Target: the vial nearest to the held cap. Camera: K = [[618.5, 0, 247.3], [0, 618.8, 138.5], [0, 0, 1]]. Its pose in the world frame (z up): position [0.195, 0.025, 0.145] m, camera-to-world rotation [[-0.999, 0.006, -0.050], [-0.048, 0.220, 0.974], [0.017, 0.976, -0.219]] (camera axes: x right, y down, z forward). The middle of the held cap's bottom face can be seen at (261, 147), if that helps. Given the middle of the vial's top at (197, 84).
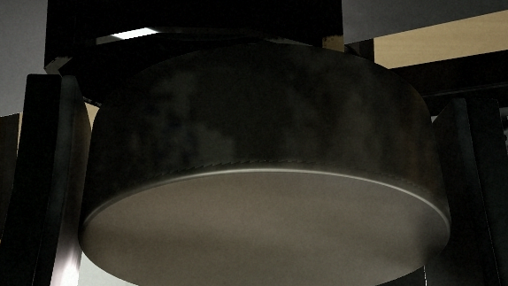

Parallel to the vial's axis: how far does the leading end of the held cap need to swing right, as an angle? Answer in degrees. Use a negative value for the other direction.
-0.6

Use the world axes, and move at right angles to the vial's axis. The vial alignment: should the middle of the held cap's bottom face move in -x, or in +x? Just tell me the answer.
+x

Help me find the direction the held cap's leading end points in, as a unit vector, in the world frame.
[-0.02, 0.30, -0.95]

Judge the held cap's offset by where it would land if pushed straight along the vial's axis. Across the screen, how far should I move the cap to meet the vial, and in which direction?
10.4 mm to the left

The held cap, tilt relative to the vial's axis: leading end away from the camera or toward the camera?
away

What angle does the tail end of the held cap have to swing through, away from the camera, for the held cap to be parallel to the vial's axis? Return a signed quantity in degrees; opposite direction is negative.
+17.4

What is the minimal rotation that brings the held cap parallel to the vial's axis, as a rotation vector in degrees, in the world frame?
[-17, -1, 0]

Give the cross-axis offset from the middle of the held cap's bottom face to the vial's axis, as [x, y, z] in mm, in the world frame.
[10.5, -1.2, 0.0]

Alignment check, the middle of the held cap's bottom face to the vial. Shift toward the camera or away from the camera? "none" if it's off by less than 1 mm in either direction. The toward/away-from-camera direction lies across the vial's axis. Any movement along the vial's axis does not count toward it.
toward

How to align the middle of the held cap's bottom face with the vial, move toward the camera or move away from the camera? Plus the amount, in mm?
toward, 1.4 mm

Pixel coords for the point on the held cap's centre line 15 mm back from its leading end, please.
(263, 233)

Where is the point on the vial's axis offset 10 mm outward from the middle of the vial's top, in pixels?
(197, 143)

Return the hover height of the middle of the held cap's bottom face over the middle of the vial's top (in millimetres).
10.4 mm

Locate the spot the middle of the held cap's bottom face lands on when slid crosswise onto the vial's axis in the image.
(197, 145)

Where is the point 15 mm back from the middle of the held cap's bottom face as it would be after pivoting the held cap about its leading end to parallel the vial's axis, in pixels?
(263, 239)

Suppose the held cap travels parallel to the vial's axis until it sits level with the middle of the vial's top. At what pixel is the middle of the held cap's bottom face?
(260, 86)
